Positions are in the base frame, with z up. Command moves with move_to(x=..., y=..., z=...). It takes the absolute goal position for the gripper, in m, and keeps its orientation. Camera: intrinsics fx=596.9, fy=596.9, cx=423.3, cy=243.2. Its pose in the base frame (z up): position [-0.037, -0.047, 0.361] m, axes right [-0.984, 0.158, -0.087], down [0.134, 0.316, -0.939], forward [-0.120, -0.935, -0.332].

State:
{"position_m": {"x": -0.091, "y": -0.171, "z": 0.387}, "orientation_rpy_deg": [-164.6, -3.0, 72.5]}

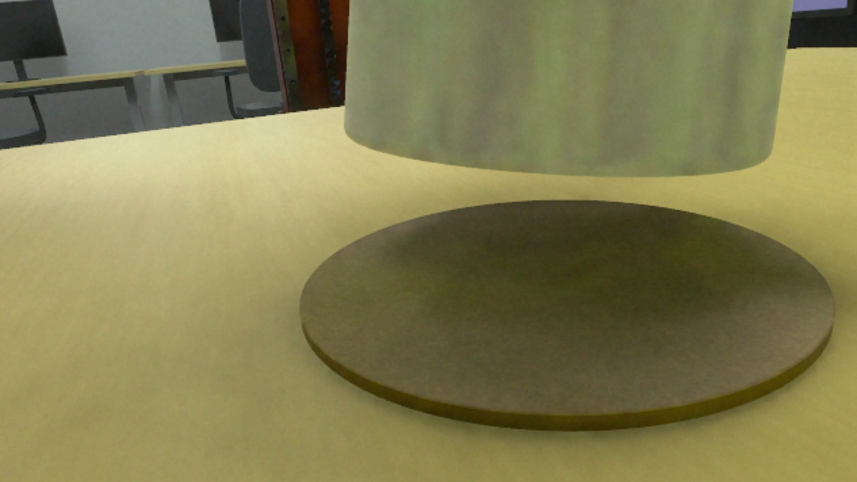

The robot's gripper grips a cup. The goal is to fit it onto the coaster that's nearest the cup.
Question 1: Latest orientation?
[-164.6, -3.0, 72.5]
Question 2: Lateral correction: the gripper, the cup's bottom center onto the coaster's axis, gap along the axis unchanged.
move_to(x=-0.085, y=-0.157, z=0.387)
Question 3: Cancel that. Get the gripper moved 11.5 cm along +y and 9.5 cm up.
move_to(x=-0.091, y=-0.056, z=0.482)
